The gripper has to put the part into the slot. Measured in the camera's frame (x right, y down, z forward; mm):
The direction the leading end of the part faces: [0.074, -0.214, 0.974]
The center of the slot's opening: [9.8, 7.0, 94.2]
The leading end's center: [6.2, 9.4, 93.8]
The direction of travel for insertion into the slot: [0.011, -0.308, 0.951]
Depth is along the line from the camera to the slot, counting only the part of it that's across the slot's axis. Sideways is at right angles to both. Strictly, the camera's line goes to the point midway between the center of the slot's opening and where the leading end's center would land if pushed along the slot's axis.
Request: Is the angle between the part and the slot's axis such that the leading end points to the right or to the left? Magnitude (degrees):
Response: right, 3°

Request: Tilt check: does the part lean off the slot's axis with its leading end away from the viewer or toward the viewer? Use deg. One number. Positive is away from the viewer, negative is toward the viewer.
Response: 6

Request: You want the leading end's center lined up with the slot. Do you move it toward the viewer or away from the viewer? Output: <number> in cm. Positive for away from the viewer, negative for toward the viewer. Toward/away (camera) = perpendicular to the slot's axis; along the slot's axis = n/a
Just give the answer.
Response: -0.15

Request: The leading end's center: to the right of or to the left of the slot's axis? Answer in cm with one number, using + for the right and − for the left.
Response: -0.39
